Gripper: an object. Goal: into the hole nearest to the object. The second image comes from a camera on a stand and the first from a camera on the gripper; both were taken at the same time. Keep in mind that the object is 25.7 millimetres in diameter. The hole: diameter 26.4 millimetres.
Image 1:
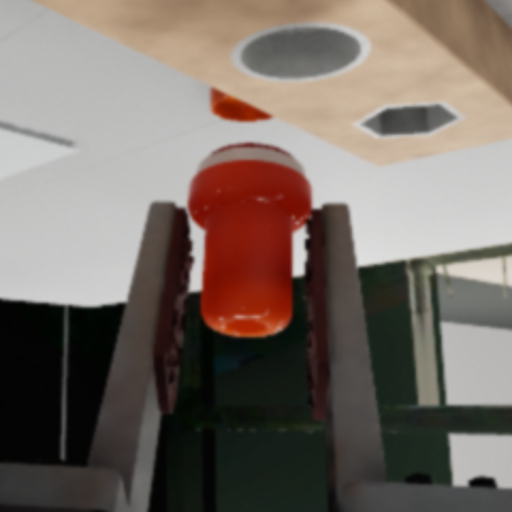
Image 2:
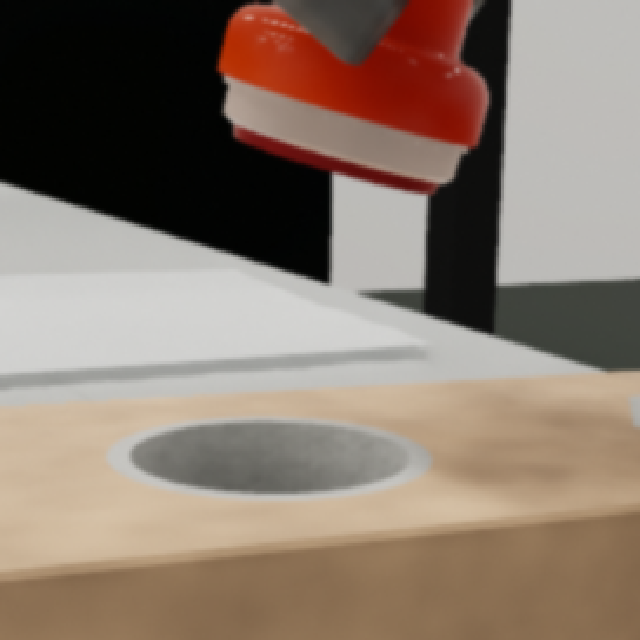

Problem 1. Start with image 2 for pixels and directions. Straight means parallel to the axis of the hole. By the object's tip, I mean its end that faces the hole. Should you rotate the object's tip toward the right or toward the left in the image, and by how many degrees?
Toward the right, 13°

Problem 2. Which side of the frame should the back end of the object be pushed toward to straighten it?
Left

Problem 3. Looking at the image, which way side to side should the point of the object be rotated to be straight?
Right

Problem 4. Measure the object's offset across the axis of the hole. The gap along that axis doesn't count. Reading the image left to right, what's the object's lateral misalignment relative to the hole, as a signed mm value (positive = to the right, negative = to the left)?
+5.7 mm

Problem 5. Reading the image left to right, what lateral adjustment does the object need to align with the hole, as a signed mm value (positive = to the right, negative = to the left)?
-5.7 mm

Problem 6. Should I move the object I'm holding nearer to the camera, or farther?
I should move it nearer.

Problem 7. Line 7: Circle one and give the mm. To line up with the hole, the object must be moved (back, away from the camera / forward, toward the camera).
Forward, toward the camera, 10.5 mm
